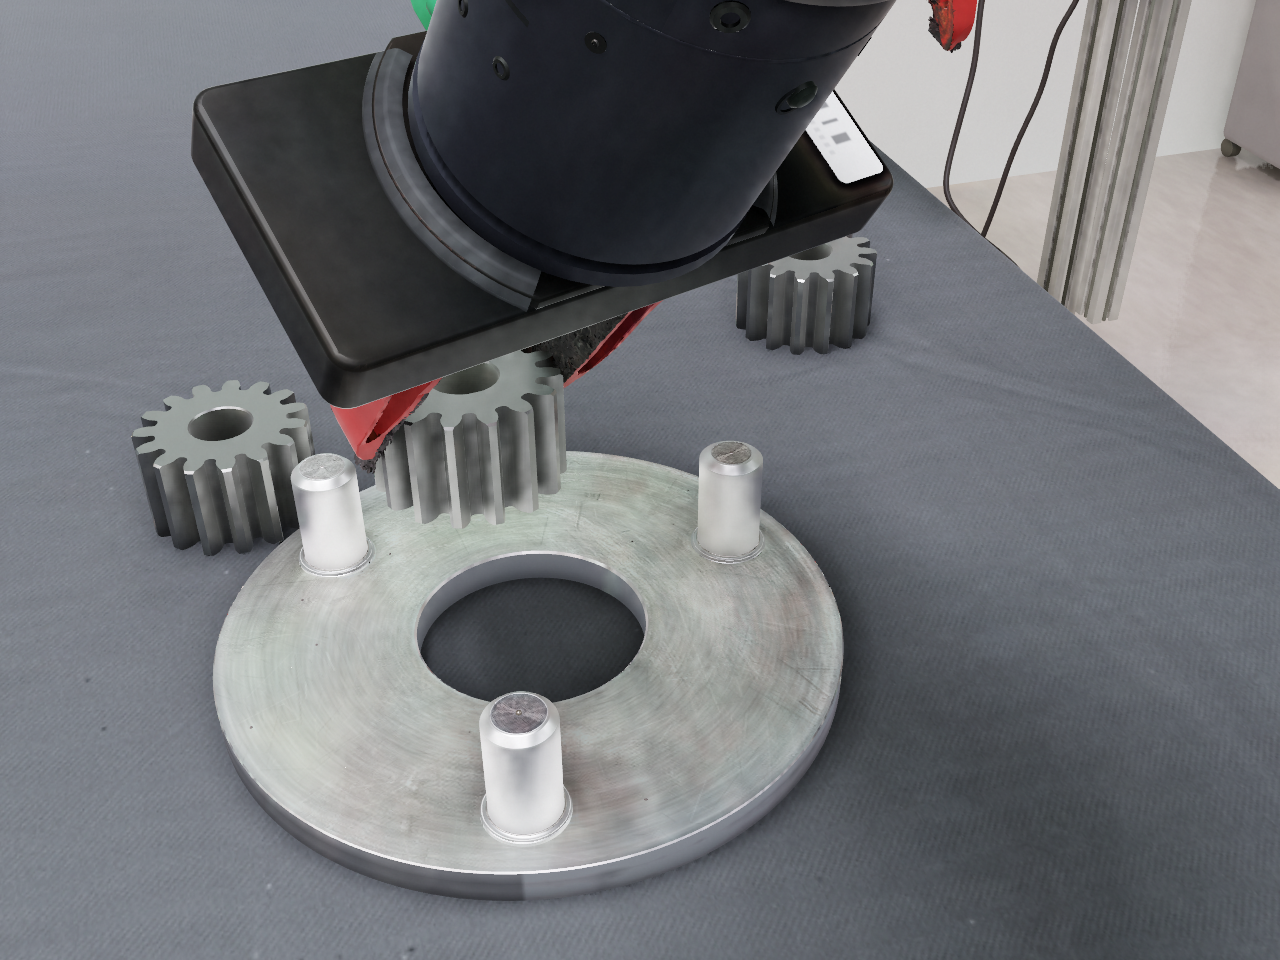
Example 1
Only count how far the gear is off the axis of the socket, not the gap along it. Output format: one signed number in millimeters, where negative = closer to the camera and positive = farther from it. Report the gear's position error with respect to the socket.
22

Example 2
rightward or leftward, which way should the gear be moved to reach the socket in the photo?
rightward
